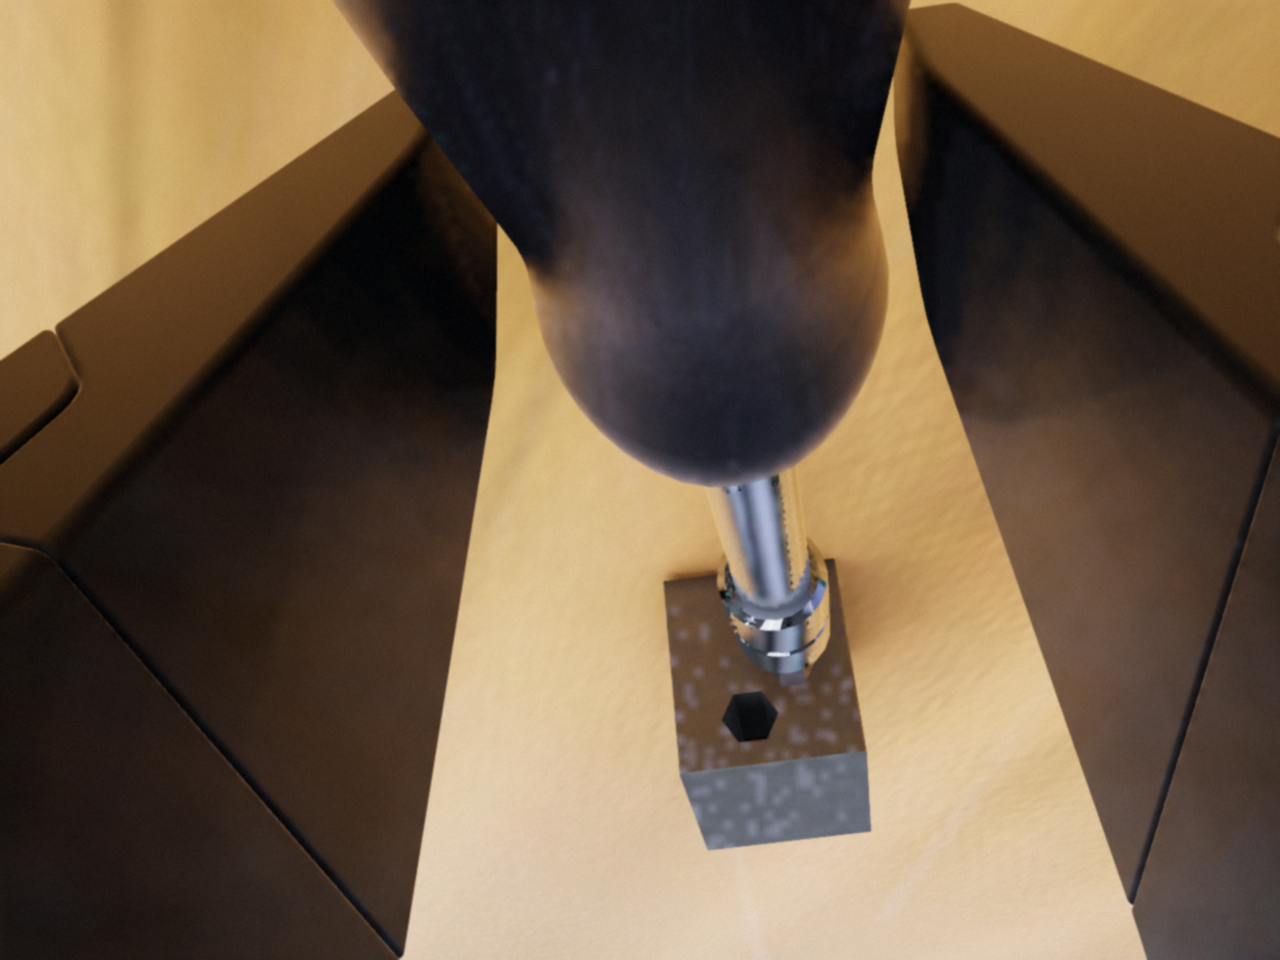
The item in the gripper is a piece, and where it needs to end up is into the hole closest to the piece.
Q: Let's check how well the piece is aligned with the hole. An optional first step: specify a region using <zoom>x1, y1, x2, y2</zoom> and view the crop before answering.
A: <zoom>630, 490, 960, 820</zoom>
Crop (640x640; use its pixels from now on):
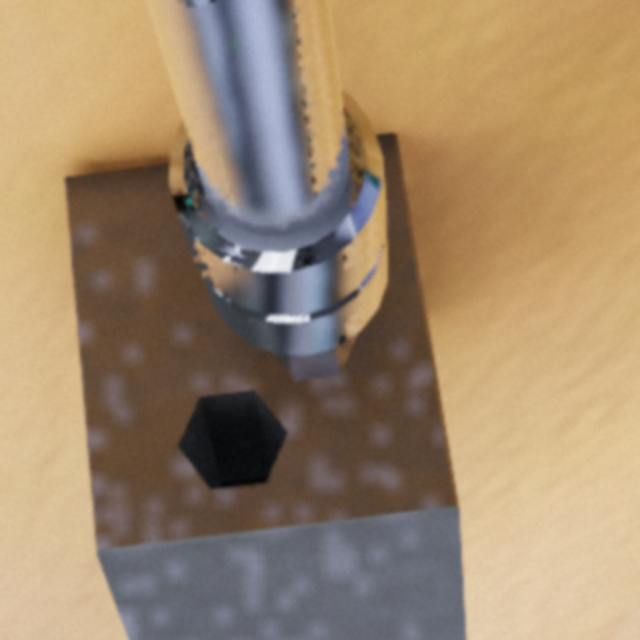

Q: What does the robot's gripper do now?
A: Swing the piece's rear end 11° away from the camera, pivoting on its leading end. Shift the piece 7.7 mm left. Then guide it straight in.

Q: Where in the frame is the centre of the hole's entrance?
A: (232, 439)

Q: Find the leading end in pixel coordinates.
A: (312, 342)

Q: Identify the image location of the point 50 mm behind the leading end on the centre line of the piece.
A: (271, 149)

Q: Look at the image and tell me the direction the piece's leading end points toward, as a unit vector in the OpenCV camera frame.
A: [0.15, 0.36, 0.92]

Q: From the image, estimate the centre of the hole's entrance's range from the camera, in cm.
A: 22.3 cm

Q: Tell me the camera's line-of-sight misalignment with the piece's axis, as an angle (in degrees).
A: 14°

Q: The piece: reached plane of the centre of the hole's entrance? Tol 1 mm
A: No

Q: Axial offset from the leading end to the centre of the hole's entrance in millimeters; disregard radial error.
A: 16.2 mm

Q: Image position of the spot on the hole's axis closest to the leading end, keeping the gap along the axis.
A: (213, 357)

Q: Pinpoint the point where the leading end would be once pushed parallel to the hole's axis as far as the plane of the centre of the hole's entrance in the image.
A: (325, 425)
